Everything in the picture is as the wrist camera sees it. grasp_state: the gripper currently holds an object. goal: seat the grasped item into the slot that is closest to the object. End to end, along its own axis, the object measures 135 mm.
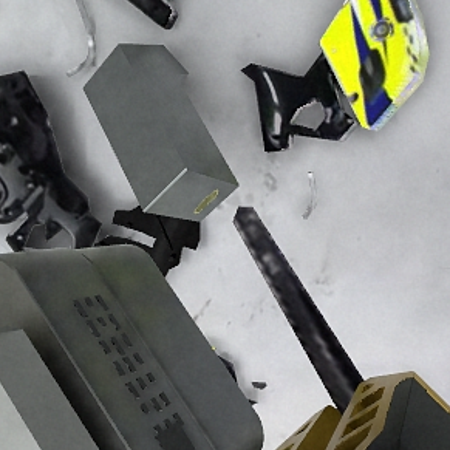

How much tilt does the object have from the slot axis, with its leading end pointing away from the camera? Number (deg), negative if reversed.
-1
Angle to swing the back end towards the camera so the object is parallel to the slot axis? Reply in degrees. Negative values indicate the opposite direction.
+1
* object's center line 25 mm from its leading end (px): [268, 258]
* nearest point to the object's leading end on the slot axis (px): [217, 221]
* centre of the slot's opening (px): [206, 201]
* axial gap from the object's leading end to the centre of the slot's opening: 9.9 mm
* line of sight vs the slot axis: 60°
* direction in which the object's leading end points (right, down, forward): [-0.52, -0.81, 0.28]
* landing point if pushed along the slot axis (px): [226, 188]
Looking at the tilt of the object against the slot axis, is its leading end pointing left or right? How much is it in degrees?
2° left
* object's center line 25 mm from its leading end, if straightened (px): [267, 259]
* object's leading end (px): [237, 207]
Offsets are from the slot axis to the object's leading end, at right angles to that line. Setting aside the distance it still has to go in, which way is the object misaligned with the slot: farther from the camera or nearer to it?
Nearer
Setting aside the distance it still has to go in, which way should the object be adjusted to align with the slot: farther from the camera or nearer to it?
Farther
